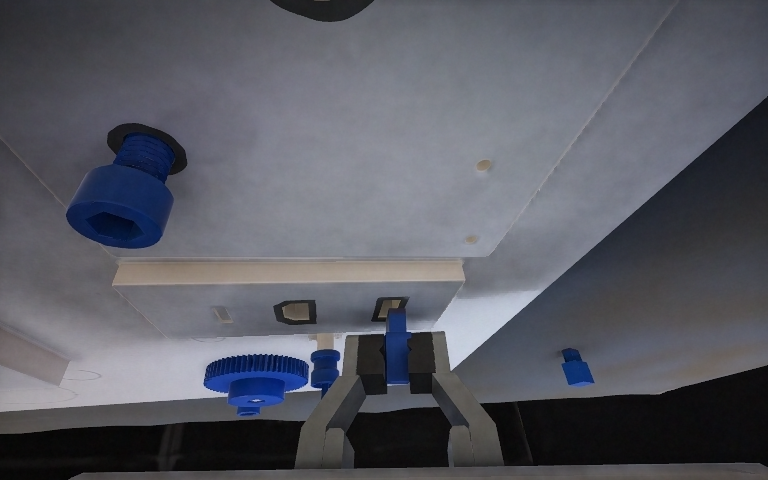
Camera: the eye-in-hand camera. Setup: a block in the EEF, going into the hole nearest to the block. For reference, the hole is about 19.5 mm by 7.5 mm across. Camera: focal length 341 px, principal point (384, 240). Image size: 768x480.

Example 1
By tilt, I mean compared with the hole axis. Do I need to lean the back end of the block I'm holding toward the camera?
Yes.
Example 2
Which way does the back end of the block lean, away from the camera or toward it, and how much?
Away from the camera, 5 degrees.
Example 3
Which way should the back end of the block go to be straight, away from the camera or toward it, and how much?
Toward the camera, 5 degrees.
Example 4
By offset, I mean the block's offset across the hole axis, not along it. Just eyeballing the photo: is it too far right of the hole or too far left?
It's too far right.
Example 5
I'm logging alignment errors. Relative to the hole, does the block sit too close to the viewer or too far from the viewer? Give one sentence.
It sits too far from the viewer.
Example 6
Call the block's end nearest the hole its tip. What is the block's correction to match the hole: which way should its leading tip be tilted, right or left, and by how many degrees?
Left, 4 degrees
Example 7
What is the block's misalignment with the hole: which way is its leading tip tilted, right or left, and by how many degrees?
Right, 4 degrees
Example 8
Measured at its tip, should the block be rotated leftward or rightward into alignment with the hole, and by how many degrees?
Leftward, 4°
